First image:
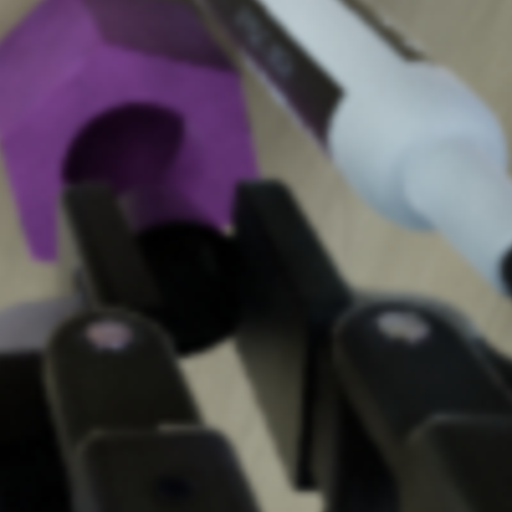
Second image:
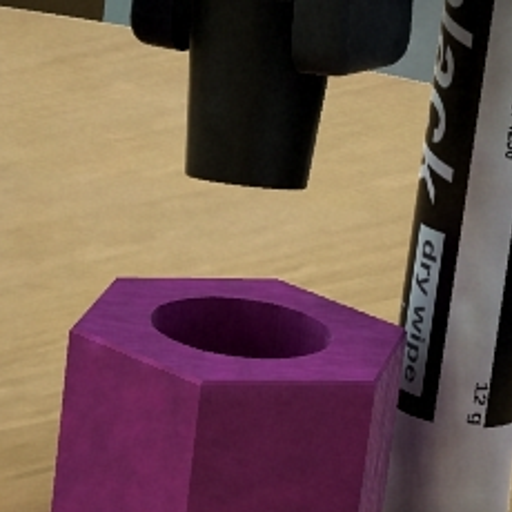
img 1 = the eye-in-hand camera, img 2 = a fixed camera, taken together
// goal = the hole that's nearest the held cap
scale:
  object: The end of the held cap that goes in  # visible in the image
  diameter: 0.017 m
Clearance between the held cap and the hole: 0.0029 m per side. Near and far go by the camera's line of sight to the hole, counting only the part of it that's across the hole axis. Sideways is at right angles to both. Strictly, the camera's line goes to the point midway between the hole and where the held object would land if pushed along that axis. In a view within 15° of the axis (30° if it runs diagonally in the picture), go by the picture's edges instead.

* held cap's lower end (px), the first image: (153, 234)
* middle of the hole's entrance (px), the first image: (134, 169)
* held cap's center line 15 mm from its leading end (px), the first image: (169, 270)
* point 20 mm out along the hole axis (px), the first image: (165, 232)
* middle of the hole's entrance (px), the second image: (241, 327)
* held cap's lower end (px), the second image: (245, 182)
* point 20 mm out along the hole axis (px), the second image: (260, 173)
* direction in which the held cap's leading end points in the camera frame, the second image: [-0.11, 0.98, 0.16]
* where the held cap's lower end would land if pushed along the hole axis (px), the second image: (228, 326)
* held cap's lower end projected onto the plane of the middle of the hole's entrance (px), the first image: (125, 174)
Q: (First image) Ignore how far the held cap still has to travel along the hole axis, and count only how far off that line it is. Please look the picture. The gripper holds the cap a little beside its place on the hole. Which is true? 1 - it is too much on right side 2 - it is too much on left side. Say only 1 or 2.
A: 2
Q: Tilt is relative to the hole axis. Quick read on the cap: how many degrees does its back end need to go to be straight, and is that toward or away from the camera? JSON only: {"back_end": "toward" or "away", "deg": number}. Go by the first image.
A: {"back_end": "away", "deg": 13}
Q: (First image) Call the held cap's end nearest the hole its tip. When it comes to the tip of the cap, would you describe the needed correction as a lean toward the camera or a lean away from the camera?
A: Toward
